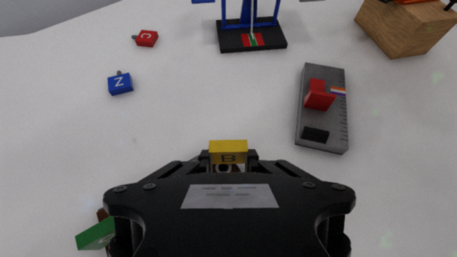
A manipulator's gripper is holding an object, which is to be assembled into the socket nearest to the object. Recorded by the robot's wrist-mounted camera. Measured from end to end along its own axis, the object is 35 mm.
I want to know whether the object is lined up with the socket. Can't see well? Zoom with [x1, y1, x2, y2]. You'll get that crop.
[160, 110, 260, 210]
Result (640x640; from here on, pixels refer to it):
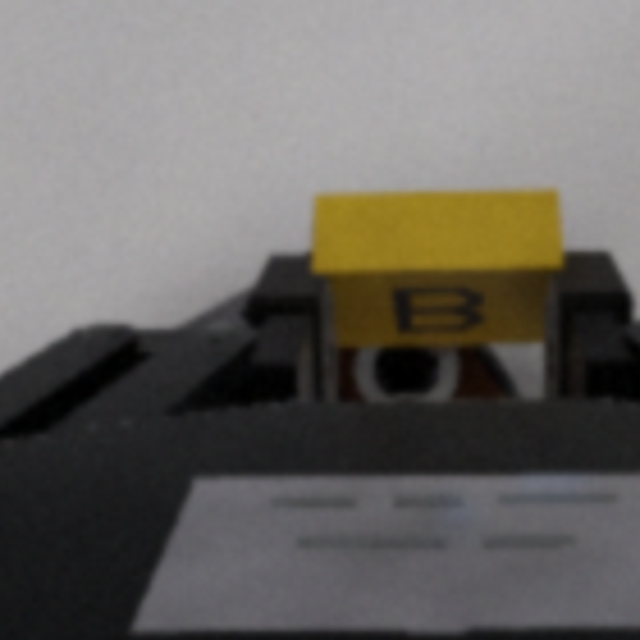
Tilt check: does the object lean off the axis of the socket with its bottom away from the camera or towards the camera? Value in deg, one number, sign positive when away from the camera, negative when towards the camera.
2.0
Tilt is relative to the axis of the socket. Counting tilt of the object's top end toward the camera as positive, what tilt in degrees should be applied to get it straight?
-2.0°
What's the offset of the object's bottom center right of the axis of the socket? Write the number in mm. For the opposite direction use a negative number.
4.4
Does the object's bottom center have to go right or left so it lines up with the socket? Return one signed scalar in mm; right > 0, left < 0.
-4.4
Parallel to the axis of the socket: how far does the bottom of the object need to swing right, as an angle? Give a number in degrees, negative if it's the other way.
-1.0
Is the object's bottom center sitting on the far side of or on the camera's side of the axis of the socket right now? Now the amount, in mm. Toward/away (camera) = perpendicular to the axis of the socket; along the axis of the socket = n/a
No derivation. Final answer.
0.3 mm to the far side
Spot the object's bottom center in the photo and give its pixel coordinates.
(440, 340)
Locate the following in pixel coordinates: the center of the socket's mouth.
(407, 368)
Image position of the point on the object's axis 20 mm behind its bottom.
(438, 282)
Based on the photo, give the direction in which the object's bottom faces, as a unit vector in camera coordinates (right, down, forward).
[0.01, 0.48, 0.88]
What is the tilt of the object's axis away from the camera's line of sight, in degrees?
19.1
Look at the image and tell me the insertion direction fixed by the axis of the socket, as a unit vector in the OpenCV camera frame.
[0.00, 0.51, 0.86]
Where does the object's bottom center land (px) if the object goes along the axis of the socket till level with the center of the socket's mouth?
(440, 365)
